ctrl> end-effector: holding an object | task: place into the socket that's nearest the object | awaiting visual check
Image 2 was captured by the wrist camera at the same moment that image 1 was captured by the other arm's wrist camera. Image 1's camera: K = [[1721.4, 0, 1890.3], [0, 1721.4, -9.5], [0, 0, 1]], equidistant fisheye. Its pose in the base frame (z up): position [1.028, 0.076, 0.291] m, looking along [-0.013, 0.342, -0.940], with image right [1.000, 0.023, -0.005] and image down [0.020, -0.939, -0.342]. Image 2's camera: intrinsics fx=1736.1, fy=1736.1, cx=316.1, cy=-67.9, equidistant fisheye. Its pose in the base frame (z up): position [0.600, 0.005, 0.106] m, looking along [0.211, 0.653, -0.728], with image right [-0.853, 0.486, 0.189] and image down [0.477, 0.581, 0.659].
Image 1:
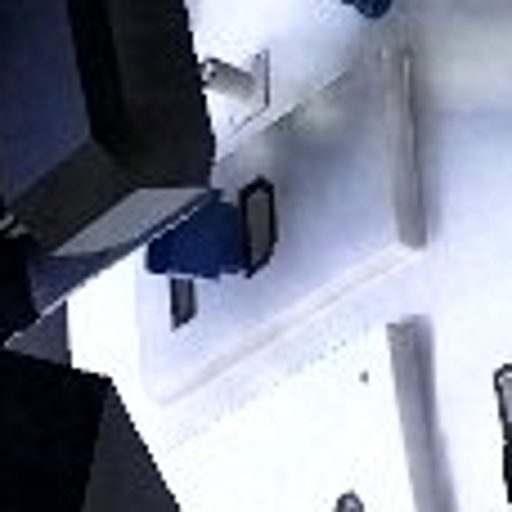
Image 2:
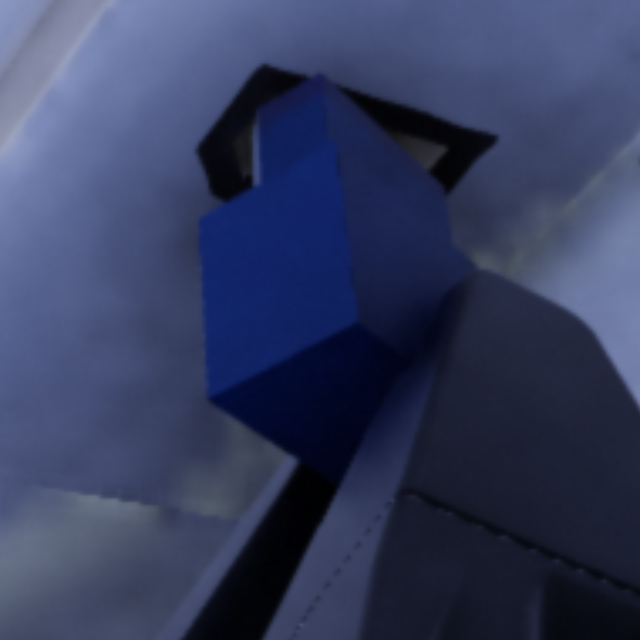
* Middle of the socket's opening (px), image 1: [257, 224]
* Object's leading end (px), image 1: [235, 240]
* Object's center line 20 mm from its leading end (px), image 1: [177, 229]
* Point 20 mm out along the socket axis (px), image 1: [199, 202]
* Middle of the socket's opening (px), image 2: [335, 161]
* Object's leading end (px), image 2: [342, 155]
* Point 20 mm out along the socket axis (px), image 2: [387, 359]
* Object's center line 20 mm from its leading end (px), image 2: [367, 359]
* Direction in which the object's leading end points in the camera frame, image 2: [-0.08, -0.63, 0.78]
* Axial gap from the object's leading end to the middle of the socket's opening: 4.6 mm
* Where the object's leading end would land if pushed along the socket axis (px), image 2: [331, 112]
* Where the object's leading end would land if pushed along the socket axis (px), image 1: [248, 245]
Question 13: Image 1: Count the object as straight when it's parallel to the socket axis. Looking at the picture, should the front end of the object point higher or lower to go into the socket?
lower
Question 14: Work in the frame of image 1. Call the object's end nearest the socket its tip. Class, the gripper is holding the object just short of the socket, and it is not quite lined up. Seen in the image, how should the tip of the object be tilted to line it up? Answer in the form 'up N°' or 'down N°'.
down 5.8°
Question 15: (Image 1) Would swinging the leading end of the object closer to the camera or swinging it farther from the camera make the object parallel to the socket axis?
Closer
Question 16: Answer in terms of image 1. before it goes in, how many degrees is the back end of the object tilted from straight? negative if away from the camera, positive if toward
+4.5°
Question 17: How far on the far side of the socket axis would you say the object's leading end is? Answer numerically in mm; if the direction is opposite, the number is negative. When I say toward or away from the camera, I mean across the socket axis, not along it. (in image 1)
2.3
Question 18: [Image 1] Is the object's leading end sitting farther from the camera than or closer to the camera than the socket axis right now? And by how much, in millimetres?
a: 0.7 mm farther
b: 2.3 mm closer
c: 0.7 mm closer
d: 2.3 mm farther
d
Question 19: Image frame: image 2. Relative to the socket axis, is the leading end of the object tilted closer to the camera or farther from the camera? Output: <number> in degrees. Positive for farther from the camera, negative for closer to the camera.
4.4
